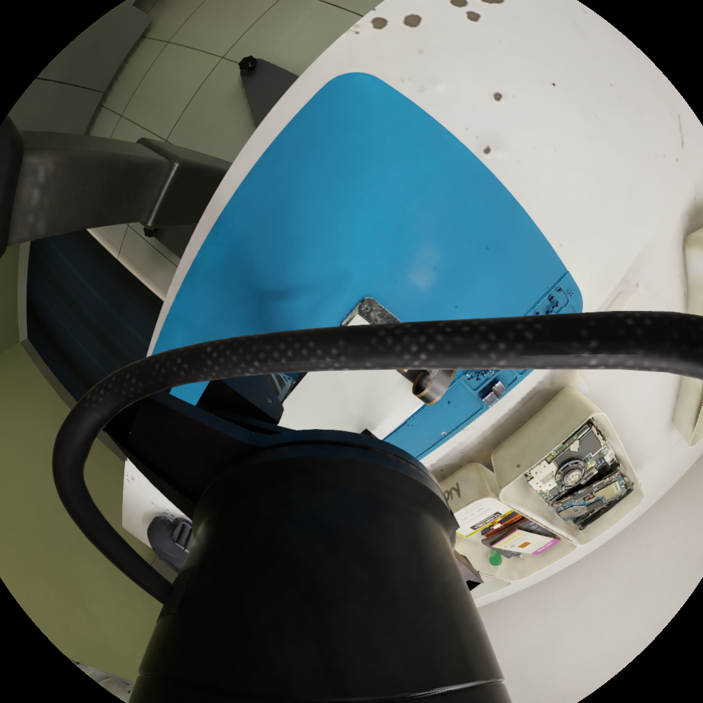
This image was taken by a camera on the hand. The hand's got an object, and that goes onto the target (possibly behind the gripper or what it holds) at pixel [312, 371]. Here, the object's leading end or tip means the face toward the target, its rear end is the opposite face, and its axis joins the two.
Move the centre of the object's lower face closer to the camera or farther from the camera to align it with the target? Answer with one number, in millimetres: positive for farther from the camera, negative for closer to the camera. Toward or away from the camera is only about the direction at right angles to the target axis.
-16.2

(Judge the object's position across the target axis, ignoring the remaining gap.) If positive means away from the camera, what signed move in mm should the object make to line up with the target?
-16.2 mm

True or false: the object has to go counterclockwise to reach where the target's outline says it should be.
False.

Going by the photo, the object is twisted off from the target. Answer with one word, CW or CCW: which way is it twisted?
CCW

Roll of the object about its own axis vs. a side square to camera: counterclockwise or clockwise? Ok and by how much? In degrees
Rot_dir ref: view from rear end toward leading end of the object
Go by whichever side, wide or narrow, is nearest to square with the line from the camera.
29° clockwise
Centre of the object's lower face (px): [346, 406]
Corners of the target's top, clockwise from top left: [349, 60], [592, 310], [305, 527], [134, 405]
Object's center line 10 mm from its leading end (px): [344, 415]
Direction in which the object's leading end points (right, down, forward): [0.10, -0.41, 0.91]
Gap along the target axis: 1.0 mm
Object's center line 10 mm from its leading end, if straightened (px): [344, 415]
